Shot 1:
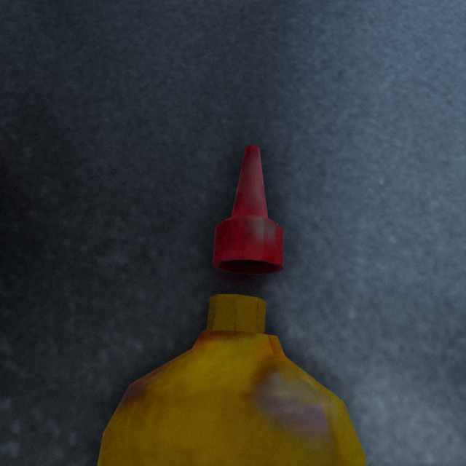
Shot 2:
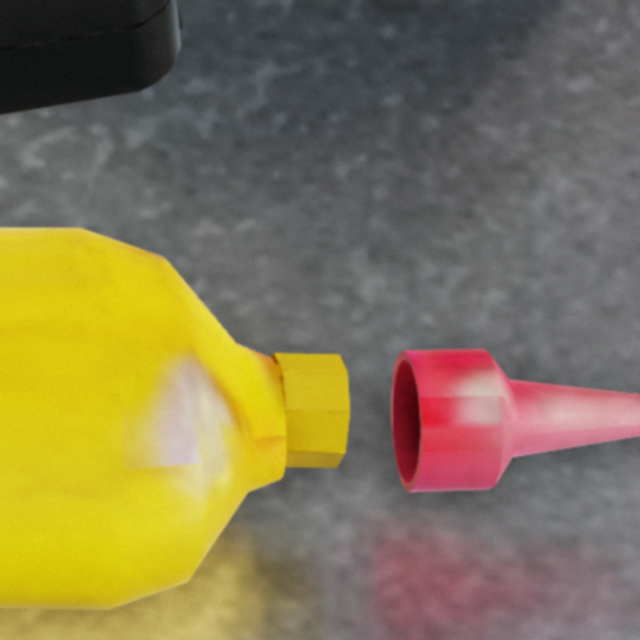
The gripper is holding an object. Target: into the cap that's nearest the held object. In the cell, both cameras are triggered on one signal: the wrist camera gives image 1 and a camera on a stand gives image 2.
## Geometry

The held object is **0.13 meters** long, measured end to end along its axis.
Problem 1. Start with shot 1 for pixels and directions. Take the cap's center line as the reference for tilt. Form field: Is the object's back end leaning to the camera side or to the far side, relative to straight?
The back end leans 3° to the camera side.
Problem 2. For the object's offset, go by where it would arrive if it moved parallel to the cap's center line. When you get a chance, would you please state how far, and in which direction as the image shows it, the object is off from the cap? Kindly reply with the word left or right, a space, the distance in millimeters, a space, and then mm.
left 2.2 mm
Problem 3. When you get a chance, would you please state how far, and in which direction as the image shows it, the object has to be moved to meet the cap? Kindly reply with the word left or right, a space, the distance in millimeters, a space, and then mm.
right 2.2 mm
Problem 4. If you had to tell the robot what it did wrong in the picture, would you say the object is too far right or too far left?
I'd say it's too far left.
